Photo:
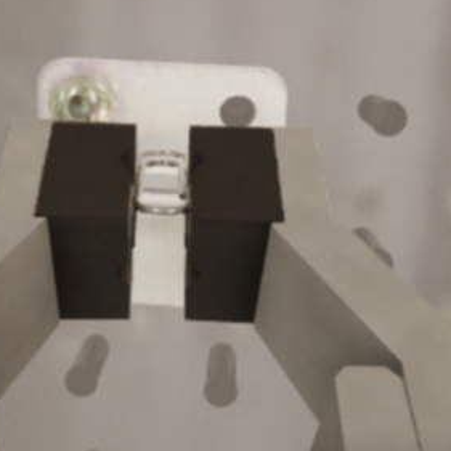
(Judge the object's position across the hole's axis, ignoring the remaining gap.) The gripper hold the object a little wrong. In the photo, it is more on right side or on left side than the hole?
Right side

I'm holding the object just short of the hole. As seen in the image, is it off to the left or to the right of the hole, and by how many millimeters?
To the right, 2.1 mm

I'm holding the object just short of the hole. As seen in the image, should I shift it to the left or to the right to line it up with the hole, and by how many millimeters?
To the left, 2.1 mm

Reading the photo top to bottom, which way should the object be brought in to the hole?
Toward the bottom

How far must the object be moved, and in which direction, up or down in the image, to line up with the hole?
7.2 mm down

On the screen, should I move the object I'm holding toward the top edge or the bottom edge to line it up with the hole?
bottom

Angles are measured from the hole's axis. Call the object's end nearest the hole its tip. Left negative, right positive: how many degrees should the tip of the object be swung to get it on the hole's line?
5°

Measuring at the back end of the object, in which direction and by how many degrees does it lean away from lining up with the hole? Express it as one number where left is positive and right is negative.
-5°

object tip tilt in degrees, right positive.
-5
